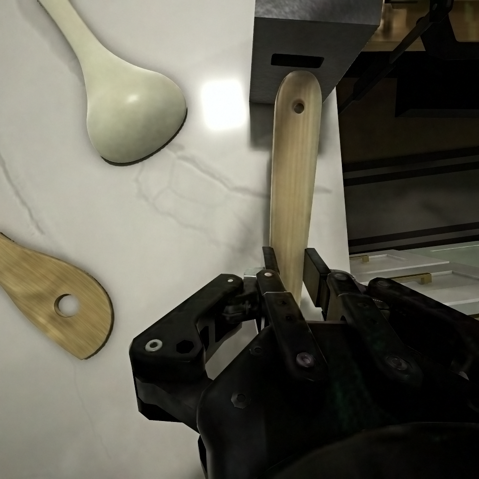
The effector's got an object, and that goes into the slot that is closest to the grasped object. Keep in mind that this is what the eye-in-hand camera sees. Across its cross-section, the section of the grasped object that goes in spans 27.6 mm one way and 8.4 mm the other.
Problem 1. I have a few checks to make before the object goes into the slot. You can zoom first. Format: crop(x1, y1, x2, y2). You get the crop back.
crop(190, 0, 440, 250)
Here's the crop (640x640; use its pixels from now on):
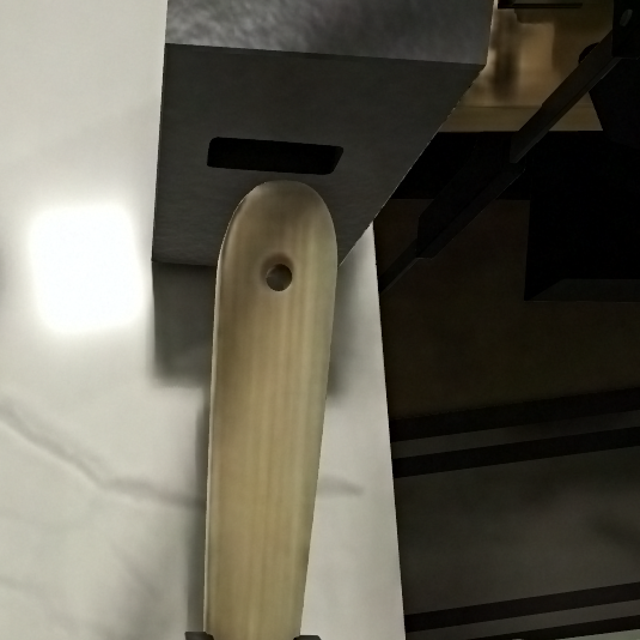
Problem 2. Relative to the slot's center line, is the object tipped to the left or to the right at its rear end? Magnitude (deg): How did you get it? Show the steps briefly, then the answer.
Leading end at (282, 186)
50 mm back along its center line: (263, 410)
If it were straight, that would be at (263, 407)
The difference has a component of 0.6 px to the right
At about 4.2 px/mm, that's 0.6 / 4.2 = 0.1 mm
Its rear end leans asin(0.1 / 50) = 0° that way
Answer: 0 degrees
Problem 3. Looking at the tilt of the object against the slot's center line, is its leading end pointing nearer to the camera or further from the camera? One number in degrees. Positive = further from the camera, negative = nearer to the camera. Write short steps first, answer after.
If it were straight, the object would be seen about 62° from end-on
It's seen about 66° from end-on
Its rear end leans 66 - 62 = 4° further from the camera, so its leading end points nearer to the camera
Answer: -4
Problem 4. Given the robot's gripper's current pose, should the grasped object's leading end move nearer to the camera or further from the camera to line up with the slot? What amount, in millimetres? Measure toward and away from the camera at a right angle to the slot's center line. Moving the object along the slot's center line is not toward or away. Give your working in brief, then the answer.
Leading end at (282, 186), slot at (273, 156)
Gap along the axis ≈ 7.7 mm
Pushed straight in, it lands at (286, 150)
Its miss has a component of 5.7 px nearer to the camera
Scale that way ≈ 2.68 px/mm
Offset = 5.7 / 2.68 = 2.1 mm
Answer: Further, 2.1 mm
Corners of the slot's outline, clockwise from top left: (210, 136), (346, 145), (331, 175), (205, 167)
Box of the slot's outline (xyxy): [205, 136, 346, 175]
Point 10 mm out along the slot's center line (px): (269, 201)
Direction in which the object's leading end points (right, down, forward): [0.05, -0.98, -0.17]
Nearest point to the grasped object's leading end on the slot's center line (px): (270, 191)
